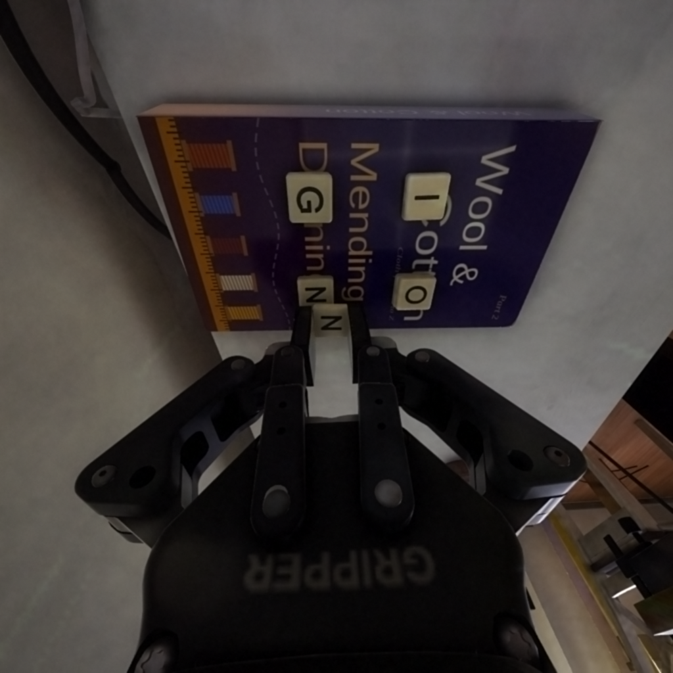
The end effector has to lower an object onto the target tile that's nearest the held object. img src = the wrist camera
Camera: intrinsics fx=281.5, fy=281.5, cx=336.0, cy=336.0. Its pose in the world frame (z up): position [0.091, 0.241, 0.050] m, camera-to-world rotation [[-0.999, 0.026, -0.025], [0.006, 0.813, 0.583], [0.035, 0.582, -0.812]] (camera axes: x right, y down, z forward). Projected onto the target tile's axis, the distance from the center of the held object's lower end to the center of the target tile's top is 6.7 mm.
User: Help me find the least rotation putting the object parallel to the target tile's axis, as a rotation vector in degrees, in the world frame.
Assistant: [-1, 0, 0]
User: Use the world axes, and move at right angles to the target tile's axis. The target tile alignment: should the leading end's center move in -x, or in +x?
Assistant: +x
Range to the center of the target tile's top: 15.6 cm
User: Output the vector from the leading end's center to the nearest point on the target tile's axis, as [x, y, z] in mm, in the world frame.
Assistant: [7.9, -11.4, 0.0]
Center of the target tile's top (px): (315, 295)
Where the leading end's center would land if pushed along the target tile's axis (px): (330, 312)
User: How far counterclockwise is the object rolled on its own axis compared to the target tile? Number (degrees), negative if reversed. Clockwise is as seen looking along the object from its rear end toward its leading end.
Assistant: -1
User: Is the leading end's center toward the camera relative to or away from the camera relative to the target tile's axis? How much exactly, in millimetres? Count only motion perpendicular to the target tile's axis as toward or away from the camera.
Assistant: Away, 11 mm
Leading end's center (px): (331, 319)
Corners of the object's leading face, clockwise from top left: (313, 303), (349, 303), (347, 333), (314, 333)
